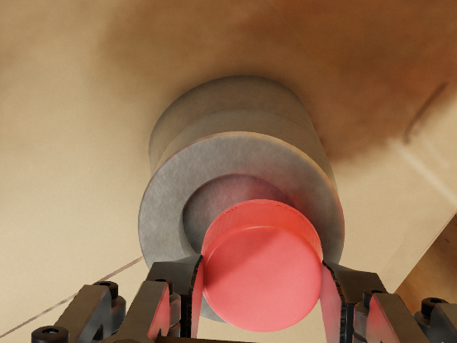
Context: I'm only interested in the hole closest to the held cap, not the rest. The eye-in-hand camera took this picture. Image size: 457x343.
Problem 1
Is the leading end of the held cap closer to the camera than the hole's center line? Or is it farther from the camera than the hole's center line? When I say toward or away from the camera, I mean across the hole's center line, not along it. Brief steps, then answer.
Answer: Leading end at [261, 254], hole at [239, 231]
Gap along the axis ≈ 5.7 mm
Pushed straight in, it lands at [261, 246]
Its miss has a component of 12.8 px farther from the camera
Scale that way ≈ 2.72 px/mm
Offset = 12.8 / 2.72 = 4.7 mm
Answer: farther
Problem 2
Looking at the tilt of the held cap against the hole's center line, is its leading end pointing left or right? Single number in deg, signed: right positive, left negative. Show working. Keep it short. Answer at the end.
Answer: Leading end at [261, 254]
10 mm back along its center line: [261, 268]
If it were straight, that would be at [261, 267]
The difference has a component of 0.4 px right
At about 3.14 px/mm, that's 0.4 / 3.14 = 0.1 mm
Its tail end leans asin(0.1 / 10) = 1° that way, so its leading end points left
Answer: -1
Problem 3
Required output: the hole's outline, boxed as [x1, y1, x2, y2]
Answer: [178, 173, 301, 287]
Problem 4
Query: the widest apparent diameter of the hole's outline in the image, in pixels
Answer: 124 px
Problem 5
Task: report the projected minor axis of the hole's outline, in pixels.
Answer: 114 px
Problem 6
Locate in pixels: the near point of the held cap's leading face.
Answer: [266, 199]
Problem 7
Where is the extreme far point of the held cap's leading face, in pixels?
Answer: [257, 306]
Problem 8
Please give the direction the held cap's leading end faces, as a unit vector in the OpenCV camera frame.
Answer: [0.08, -0.28, 0.96]
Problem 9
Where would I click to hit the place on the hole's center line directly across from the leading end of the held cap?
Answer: [239, 238]
